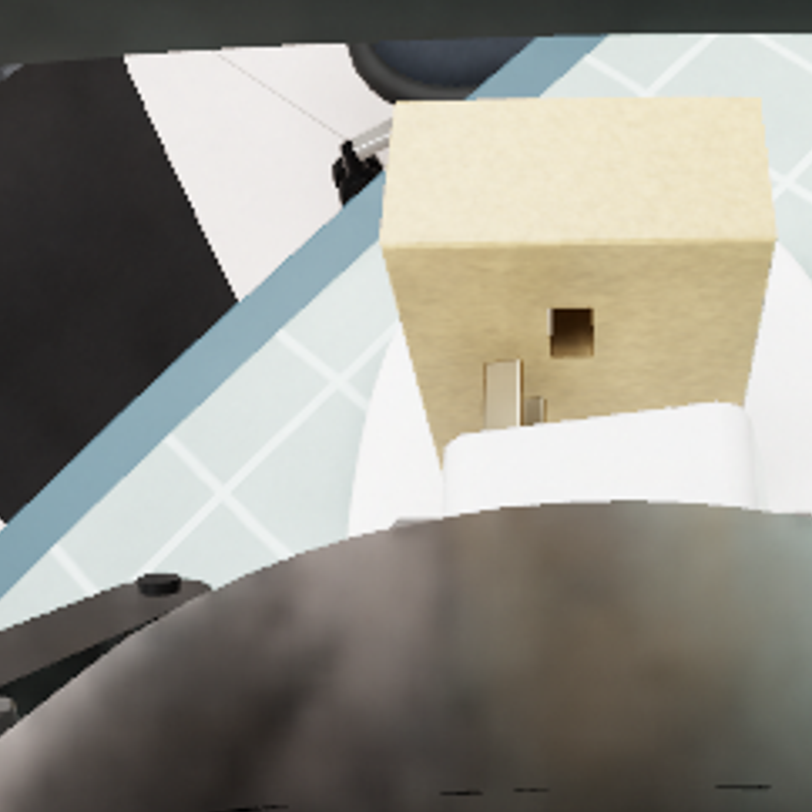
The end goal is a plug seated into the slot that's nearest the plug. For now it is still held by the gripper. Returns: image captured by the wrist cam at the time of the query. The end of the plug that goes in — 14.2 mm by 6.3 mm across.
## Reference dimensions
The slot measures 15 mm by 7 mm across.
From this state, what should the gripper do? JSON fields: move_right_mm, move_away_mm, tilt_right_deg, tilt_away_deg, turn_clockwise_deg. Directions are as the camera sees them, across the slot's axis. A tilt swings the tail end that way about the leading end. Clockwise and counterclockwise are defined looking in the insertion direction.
{"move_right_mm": 8.8, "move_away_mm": -8.8, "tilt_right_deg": 0, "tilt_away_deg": 0, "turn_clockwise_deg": 13}

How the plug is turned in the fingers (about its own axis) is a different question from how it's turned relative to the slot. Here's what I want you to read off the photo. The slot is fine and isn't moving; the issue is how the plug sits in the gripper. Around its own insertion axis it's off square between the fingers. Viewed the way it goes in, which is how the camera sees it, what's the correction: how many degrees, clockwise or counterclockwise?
13 degrees clockwise

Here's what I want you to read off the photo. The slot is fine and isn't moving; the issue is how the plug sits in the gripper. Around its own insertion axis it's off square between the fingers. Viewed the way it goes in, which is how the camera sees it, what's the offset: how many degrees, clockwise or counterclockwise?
13 degrees counterclockwise

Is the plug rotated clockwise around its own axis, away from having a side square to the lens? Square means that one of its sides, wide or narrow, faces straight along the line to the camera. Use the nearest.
no
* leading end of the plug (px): [515, 381]
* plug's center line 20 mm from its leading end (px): [513, 494]
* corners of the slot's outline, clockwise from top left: [546, 308], [593, 307], [594, 357], [550, 358]
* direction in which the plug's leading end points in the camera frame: [-0.02, -0.83, 0.55]
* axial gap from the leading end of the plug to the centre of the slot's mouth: 4 mm
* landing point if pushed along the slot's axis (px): [515, 361]
